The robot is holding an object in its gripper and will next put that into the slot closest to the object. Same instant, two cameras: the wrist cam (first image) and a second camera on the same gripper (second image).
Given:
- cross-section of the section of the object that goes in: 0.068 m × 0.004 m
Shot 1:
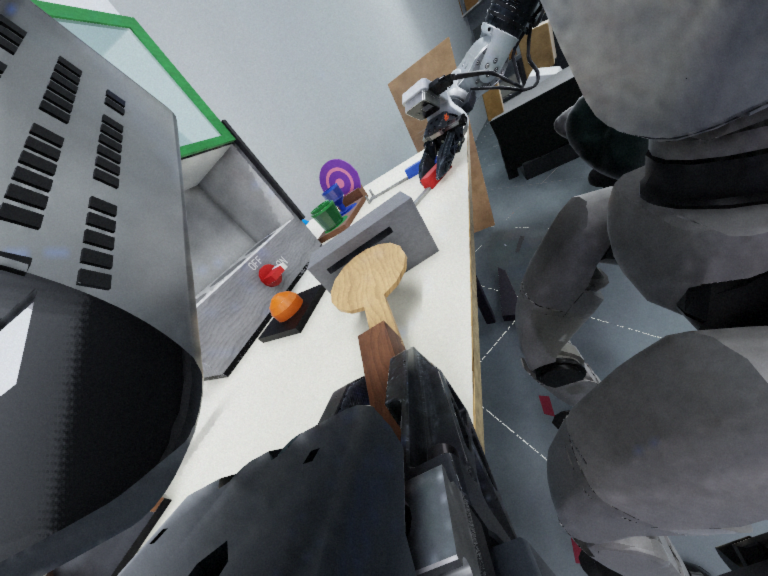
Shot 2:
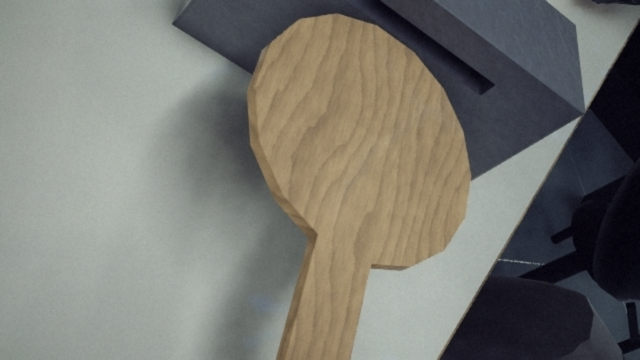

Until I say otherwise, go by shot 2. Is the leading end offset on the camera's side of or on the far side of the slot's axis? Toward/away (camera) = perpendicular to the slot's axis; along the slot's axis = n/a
far side
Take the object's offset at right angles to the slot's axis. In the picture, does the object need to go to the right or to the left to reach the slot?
It needs to go to the right.
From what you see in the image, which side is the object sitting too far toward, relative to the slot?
The left
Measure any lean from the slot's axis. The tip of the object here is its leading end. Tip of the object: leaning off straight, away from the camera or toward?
Toward
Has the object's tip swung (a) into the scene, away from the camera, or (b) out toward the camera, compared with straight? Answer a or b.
b
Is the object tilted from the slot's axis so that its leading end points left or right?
right
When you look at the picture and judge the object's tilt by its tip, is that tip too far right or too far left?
The tip is too far right.
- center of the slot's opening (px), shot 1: (359, 250)
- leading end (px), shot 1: (360, 255)
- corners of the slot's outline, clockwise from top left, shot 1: (326, 269), (389, 226), (393, 231), (330, 274)
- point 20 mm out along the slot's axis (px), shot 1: (361, 259)
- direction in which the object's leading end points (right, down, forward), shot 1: [-0.22, -0.58, 0.78]
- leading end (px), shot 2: (391, 41)
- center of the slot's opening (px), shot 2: (399, 26)
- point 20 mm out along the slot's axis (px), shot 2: (394, 76)
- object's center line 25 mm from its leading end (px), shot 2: (374, 110)
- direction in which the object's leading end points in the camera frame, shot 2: [0.22, -0.82, 0.53]
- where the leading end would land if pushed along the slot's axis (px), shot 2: (392, 30)
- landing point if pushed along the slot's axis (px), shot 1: (360, 253)
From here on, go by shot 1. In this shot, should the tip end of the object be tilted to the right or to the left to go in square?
It should be tilted to the right.
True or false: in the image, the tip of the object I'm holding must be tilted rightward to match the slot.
True
